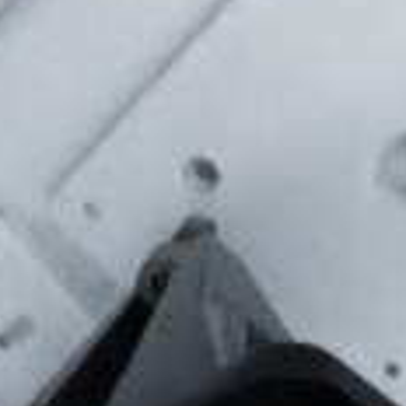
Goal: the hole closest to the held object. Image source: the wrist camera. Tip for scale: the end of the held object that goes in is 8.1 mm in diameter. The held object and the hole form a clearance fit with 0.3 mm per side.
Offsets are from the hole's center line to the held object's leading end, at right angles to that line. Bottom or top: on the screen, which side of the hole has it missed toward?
bottom
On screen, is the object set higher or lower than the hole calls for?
lower
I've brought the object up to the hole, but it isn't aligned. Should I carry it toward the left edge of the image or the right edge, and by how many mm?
The left edge, 2.8 mm
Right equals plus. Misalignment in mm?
2.8 mm
